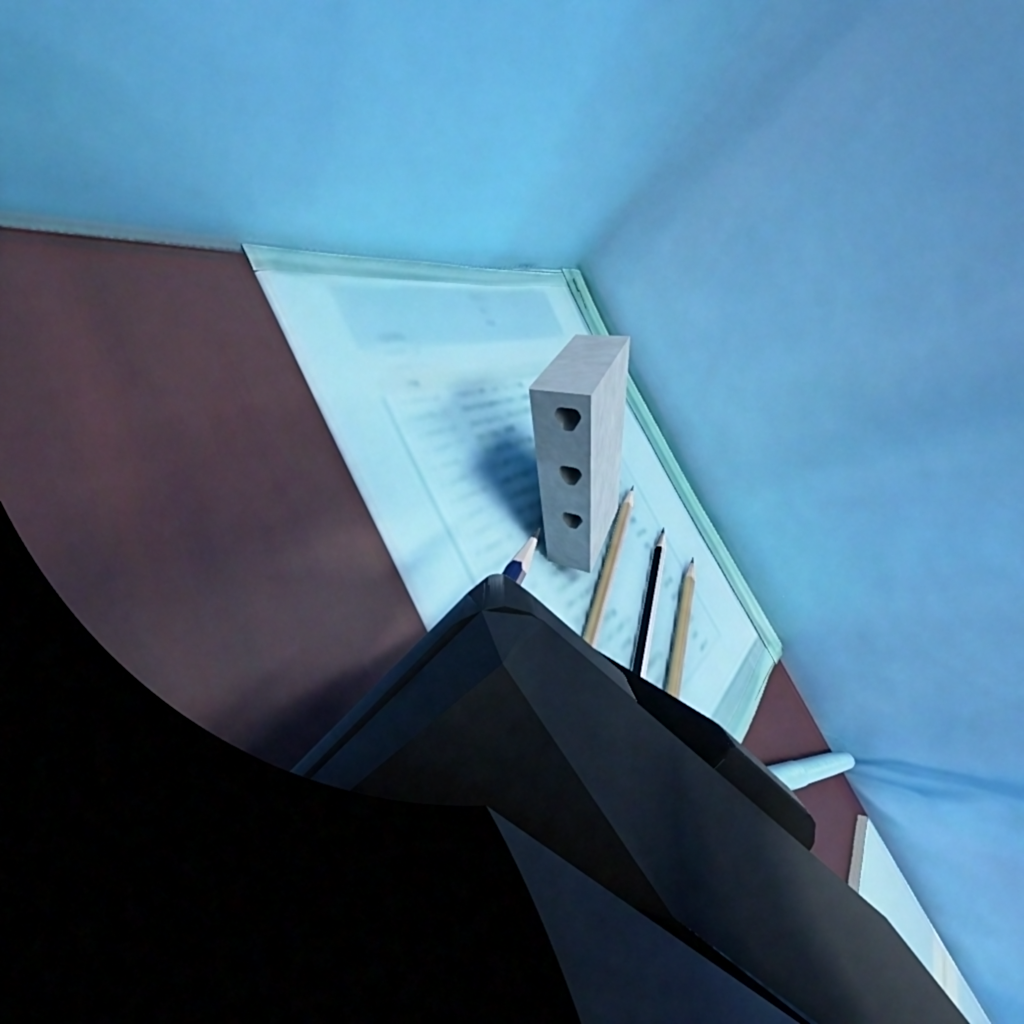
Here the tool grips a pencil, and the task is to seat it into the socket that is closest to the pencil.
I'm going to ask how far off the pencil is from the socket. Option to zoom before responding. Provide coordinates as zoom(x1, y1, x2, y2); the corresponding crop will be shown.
zoom(470, 450, 640, 620)
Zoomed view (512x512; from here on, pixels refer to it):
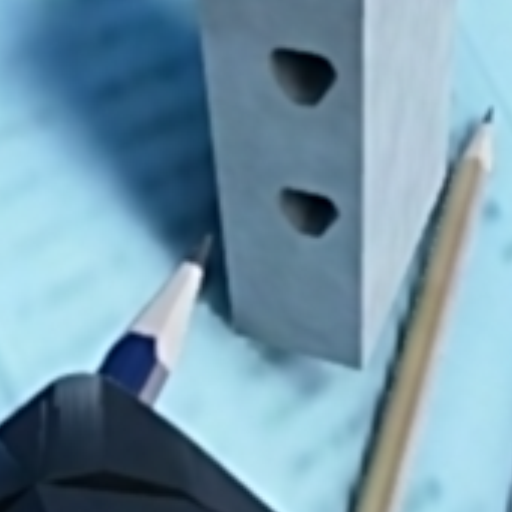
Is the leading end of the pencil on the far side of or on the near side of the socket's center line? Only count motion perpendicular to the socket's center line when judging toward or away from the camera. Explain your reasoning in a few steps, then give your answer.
Leading end at (210, 235), socket at (301, 75)
Gap along the axis ≈ 28.7 mm
Pushed straight in, it lands at (297, 83)
Its miss has a component of 9.0 px to the far side
Scale that way ≈ 5.66 px/mm
Offset = 9.0 / 5.66 = 1.6 mm
=> far side
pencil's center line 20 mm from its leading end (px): (141, 362)
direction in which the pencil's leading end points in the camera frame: [0.40, -0.64, 0.66]
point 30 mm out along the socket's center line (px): (209, 235)
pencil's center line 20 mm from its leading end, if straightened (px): (134, 366)
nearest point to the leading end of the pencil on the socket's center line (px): (213, 227)
